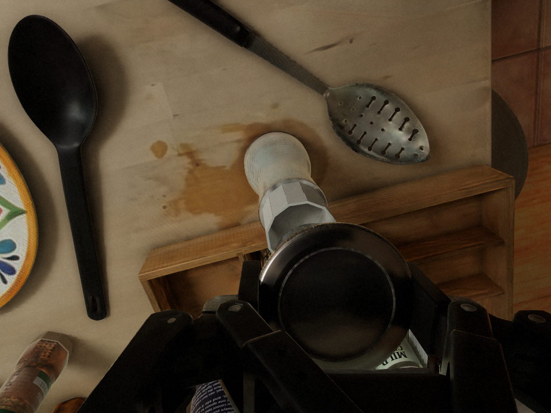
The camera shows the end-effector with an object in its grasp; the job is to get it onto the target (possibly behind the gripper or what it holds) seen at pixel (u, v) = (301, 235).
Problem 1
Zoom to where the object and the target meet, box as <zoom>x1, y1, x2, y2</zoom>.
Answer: <zoom>210, 140, 460, 390</zoom>
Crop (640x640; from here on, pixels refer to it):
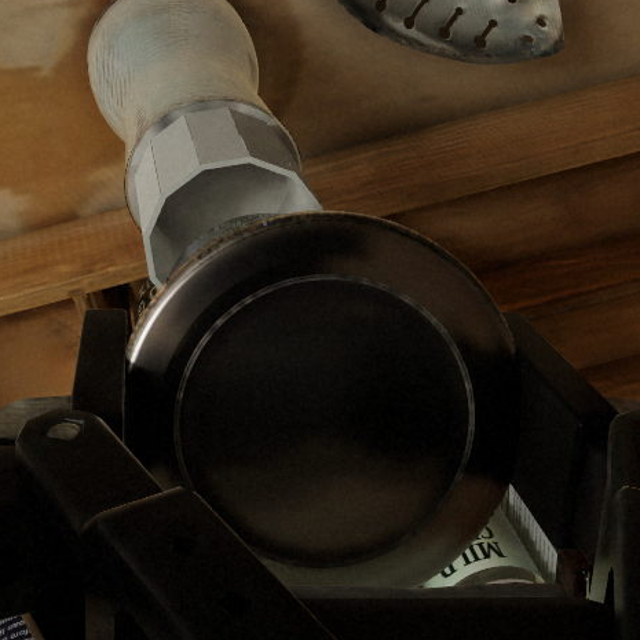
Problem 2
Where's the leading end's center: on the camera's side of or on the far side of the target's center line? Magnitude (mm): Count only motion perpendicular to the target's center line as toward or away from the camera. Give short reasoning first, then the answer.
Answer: Leading end at (265, 319), target at (235, 243)
Gap along the axis ≈ 10.6 mm
Pushed straight on, it lands at (257, 295)
Its miss has a component of 56.4 px away from the camera
Scale that way ≈ 3.86 px/mm
Offset = 56.4 / 3.86 = 14.6 mm
So: far side, 14.6 mm
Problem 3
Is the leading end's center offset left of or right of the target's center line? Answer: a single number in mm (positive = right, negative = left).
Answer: 0.7
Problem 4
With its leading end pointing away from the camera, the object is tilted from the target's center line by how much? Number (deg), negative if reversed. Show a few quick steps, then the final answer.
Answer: Leading end at (265, 319)
50 mm back along its center line: (309, 397)
If it were straight, that would be at (319, 472)
The difference has a component of 66.2 px towards the camera
At about 4.8 px/mm, that's 66.2 / 4.8 = 13.8 mm
Its tail end leans asin(13.8 / 50) = 16° that way, so its leading end points away from the camera
So: 16
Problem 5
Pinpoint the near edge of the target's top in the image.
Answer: (207, 162)
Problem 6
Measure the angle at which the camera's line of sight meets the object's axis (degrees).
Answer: 17°
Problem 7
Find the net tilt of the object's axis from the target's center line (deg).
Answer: 16°
